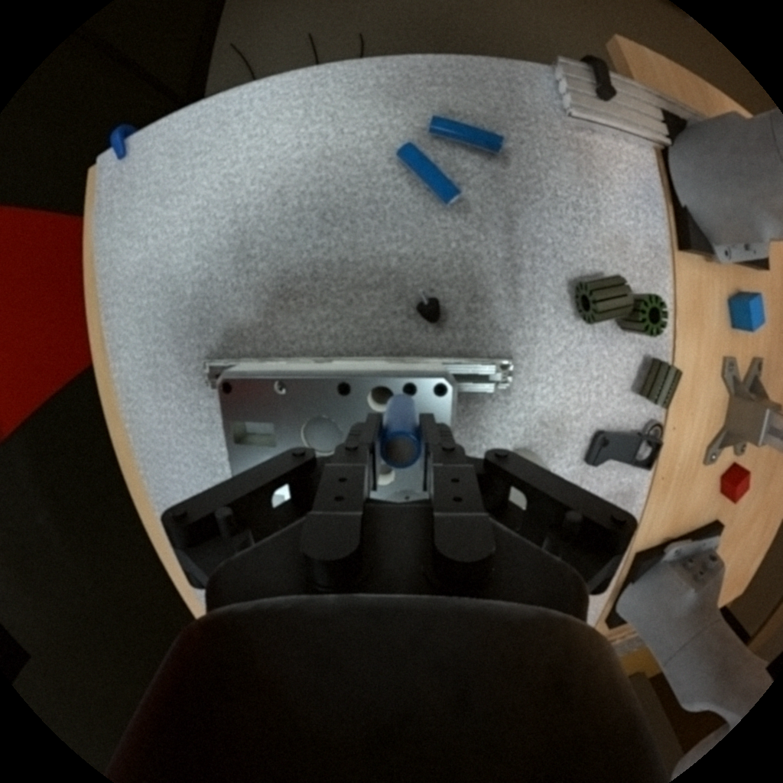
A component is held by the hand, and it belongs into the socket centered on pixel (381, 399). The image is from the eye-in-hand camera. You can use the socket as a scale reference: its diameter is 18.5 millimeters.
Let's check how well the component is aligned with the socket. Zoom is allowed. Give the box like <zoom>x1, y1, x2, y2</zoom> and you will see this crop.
<zoom>350, 340, 470, 460</zoom>
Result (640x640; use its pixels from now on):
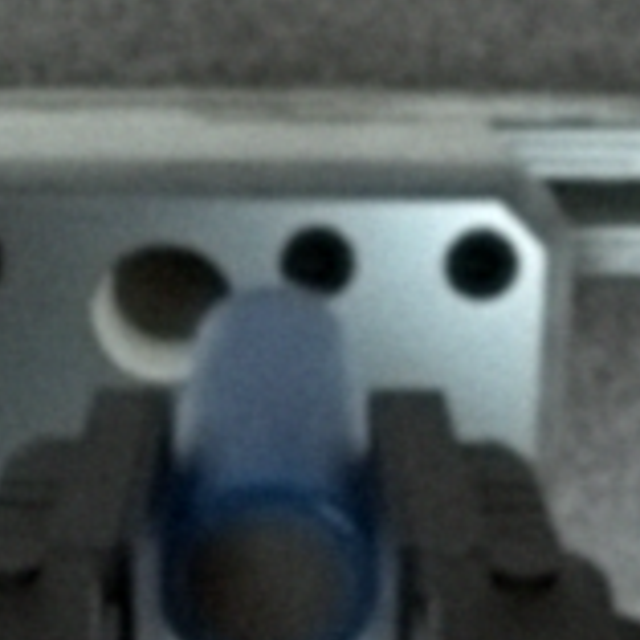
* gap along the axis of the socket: 26 mm
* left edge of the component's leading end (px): (194, 349)
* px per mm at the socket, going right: 7.7
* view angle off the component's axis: 17°
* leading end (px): (273, 358)
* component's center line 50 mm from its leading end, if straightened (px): (269, 533)
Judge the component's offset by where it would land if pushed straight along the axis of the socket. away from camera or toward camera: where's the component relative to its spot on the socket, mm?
toward camera, 4 mm
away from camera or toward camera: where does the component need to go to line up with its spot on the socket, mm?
away from camera, 4 mm
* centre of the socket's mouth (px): (165, 314)
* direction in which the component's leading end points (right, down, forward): [0.04, -0.24, 0.97]
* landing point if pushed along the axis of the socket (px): (274, 297)
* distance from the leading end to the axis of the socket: 14 mm
